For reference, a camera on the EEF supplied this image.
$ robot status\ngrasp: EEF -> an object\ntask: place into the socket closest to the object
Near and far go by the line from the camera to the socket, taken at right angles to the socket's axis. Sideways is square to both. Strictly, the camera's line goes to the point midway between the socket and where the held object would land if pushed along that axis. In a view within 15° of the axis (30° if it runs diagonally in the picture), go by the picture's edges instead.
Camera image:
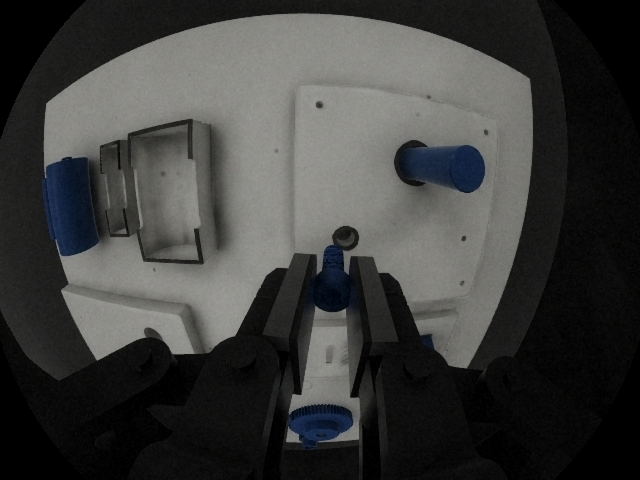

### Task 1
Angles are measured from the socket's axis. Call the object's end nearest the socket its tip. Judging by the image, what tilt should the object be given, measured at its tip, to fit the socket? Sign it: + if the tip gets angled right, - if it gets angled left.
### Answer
-8°
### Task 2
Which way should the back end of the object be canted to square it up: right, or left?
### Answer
It should be canted right.
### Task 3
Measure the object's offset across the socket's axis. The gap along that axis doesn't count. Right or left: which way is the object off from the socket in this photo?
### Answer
It's off to the left.
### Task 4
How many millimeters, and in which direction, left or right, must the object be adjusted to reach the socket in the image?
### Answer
7.3 mm, right
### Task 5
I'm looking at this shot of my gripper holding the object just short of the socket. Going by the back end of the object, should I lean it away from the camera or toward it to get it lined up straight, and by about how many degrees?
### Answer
Toward the camera, 4°
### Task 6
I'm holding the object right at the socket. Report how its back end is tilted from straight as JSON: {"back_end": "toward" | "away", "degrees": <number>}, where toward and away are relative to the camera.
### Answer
{"back_end": "away", "degrees": 4}
